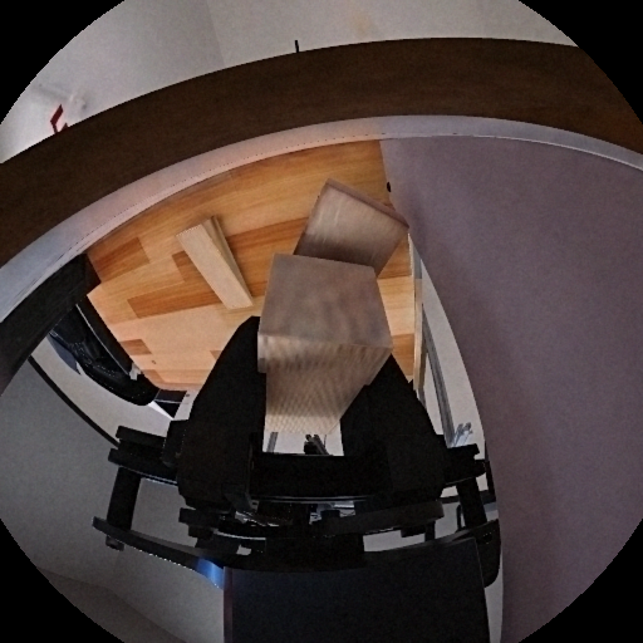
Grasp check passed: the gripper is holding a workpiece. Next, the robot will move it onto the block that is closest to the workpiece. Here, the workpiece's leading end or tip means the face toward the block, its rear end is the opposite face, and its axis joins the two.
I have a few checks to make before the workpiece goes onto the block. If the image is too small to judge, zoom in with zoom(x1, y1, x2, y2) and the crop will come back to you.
zoom(150, 110, 500, 460)
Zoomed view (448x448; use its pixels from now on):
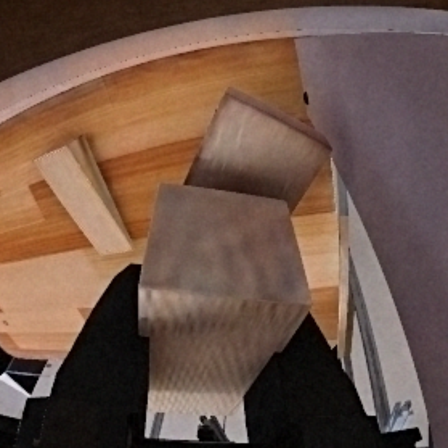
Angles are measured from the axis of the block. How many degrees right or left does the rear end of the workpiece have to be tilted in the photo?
10° left.
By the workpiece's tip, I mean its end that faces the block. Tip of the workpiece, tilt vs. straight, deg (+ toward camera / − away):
7°
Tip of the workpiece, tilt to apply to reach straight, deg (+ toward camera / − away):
-7°
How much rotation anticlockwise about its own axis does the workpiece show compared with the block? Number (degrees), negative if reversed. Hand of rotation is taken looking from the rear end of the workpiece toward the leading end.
13
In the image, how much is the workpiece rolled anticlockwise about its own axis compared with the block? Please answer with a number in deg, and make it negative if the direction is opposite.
13
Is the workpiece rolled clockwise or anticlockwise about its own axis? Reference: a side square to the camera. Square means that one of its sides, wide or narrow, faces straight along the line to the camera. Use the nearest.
Clockwise
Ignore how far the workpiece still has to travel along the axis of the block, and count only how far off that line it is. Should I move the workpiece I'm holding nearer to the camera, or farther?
I should move it nearer.
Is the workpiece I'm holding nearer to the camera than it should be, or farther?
It's farther than it should be.
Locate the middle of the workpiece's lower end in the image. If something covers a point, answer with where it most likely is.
[203, 279]
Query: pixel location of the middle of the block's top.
[205, 259]
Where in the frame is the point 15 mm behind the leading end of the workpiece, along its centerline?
[202, 325]
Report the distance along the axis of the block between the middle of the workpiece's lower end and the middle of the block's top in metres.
0.007 m
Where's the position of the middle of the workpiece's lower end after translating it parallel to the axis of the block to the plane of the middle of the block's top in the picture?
[207, 264]
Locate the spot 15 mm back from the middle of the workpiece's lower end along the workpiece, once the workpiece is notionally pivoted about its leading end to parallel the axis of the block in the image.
[194, 319]
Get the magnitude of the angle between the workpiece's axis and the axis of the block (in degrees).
12 degrees
